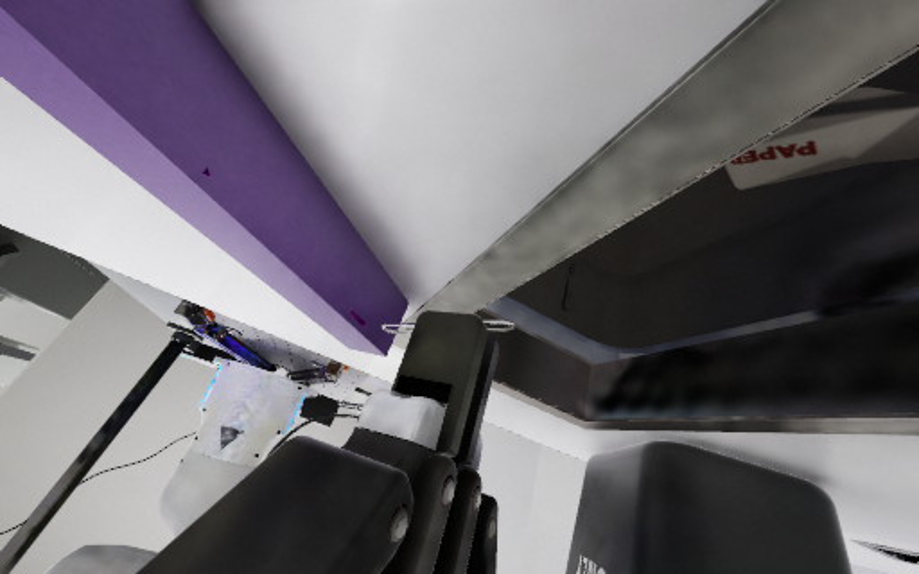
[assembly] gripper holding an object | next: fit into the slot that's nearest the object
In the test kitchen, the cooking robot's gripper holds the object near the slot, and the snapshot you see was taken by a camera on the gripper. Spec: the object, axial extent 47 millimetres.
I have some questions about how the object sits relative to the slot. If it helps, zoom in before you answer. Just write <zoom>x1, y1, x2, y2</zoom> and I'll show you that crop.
<zoom>260, 260, 440, 440</zoom>
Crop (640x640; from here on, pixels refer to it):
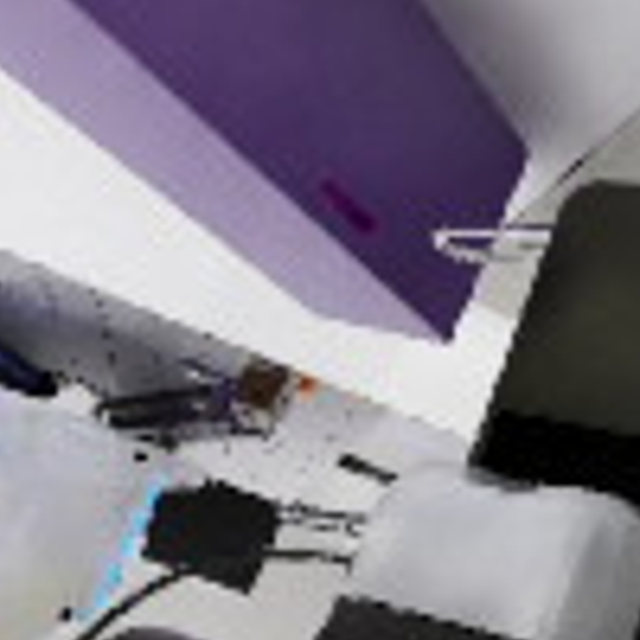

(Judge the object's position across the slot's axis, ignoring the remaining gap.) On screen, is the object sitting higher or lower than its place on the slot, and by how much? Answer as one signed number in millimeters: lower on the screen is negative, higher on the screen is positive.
-2 mm

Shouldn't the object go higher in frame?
Yes

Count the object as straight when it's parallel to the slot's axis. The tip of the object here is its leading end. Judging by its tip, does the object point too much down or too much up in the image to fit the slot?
down

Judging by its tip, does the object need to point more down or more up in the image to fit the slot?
up
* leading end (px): [438, 246]
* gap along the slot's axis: 11 mm
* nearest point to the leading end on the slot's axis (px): [441, 225]
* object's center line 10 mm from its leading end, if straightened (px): [526, 263]
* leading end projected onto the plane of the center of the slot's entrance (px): [345, 228]
